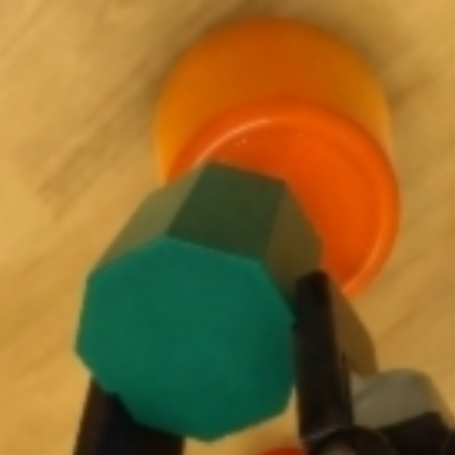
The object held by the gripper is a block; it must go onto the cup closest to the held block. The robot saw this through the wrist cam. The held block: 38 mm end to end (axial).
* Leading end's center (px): (226, 251)
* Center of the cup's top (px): (282, 222)
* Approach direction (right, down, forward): [0.04, -0.19, 0.98]
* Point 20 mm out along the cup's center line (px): (286, 255)
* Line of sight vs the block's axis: 27°
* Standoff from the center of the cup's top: 23 mm
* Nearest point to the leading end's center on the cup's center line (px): (286, 261)
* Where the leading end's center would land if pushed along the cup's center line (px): (229, 214)
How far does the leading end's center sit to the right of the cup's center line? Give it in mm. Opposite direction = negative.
-12
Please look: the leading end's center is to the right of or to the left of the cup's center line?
Left
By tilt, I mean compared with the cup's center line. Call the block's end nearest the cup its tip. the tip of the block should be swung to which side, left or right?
left
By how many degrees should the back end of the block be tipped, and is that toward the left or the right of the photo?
8°, toward the right.
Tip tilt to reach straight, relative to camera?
2° away from the camera.
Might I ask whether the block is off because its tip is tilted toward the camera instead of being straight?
Yes
